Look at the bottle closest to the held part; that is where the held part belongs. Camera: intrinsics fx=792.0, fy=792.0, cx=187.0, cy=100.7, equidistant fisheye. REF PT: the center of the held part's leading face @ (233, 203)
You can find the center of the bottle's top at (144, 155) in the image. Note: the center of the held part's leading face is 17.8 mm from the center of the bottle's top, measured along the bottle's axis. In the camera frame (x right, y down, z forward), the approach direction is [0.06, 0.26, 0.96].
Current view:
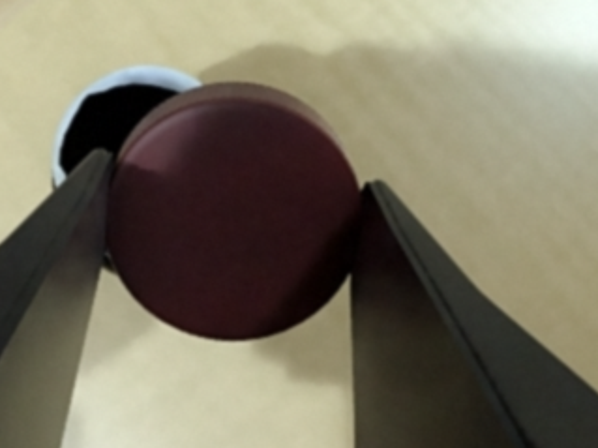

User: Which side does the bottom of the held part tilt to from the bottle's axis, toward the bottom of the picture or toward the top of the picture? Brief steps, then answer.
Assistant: Bottom at (233, 203)
10 mm back along its center line: (233, 224)
If it were straight, that would be at (233, 194)
The difference has a component of 29.8 px toward the bottom of the picture
At about 6.51 px/mm, that's 29.8 / 6.51 = 4.6 mm
Its tail end leans asin(4.6 / 10) = 27° that way, so its bottom points toward the top of the picture
Final answer: up
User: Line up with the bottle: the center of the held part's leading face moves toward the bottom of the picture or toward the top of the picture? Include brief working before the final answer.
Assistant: Bottom at (233, 203), bottle at (144, 155)
Gap along the axis ≈ 17.8 mm
Pushed straight on, it lands at (233, 216)
Its miss has a component of 61.1 px toward the bottom of the picture
Scale that way ≈ 5.25 px/mm
Offset = 61.1 / 5.25 = 11.6 mm
Final answer: up
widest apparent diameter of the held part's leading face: 246 px
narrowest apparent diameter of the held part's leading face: 230 px
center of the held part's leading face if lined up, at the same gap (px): (132, 135)
